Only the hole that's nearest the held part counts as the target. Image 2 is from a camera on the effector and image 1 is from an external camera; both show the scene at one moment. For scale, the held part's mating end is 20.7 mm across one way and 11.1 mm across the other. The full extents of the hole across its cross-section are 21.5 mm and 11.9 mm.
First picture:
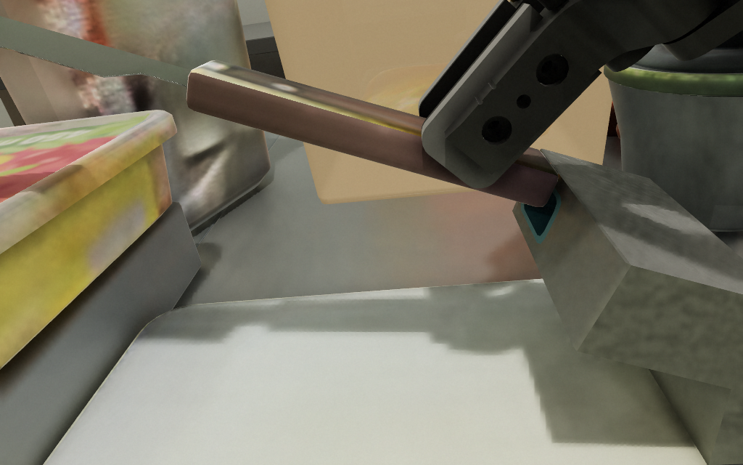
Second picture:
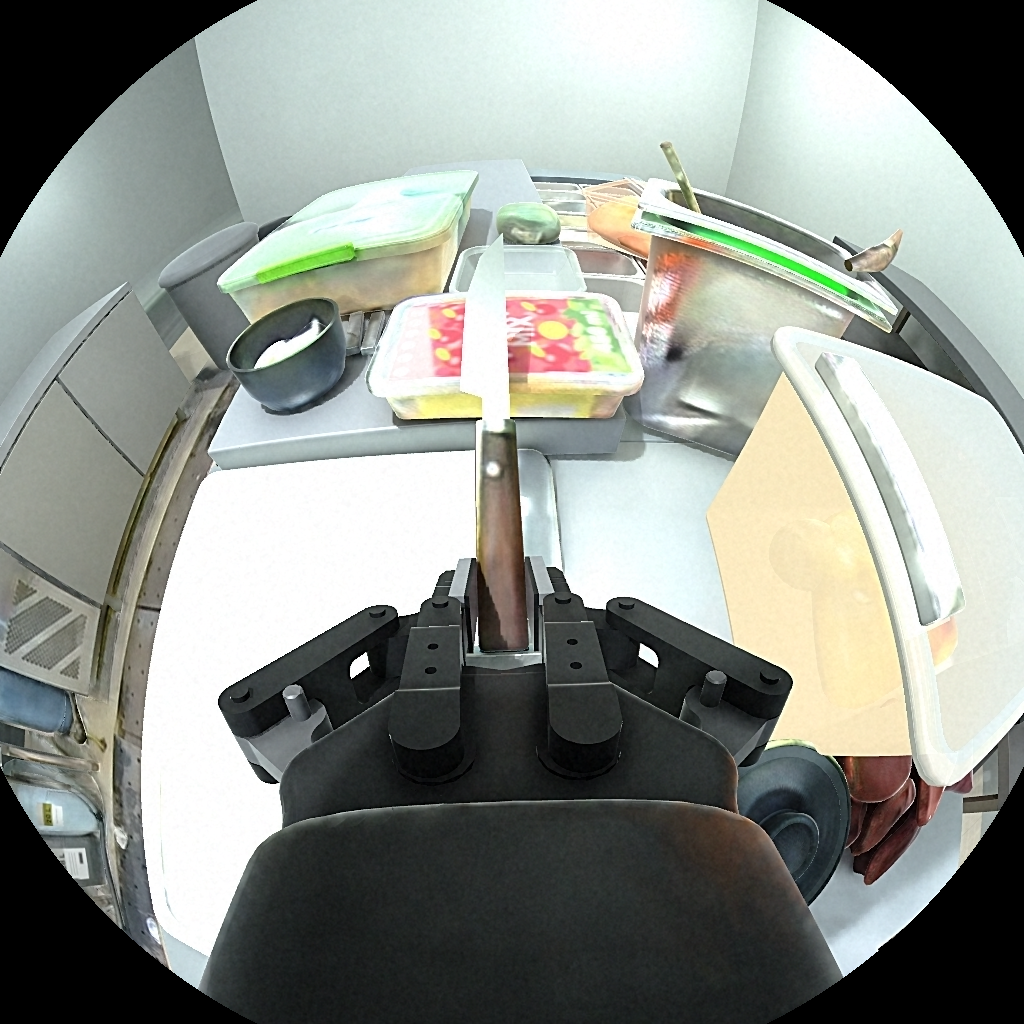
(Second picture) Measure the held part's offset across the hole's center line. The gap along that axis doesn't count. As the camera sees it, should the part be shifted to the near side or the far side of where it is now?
the far side
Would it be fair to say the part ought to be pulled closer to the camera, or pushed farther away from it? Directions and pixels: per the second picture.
pushed
